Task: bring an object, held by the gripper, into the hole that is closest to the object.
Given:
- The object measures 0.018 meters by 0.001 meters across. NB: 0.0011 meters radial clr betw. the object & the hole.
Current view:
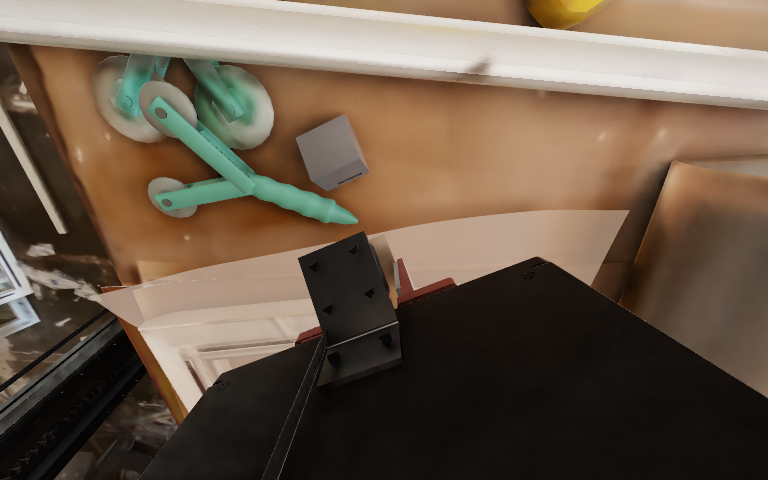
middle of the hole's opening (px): [349, 178]
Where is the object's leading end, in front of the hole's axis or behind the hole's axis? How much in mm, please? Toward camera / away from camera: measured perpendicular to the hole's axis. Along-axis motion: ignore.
3.4 mm behind
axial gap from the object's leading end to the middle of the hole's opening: 47.6 mm
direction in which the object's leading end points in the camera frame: [-0.36, -0.92, 0.14]
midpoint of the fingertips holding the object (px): [387, 277]
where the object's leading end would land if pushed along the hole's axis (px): [350, 180]
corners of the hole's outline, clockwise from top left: [336, 183], [361, 172], [362, 173], [337, 184]
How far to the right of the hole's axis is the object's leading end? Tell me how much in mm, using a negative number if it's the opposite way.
+0.3
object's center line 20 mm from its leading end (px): [382, 264]
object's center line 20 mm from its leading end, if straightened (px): [382, 264]
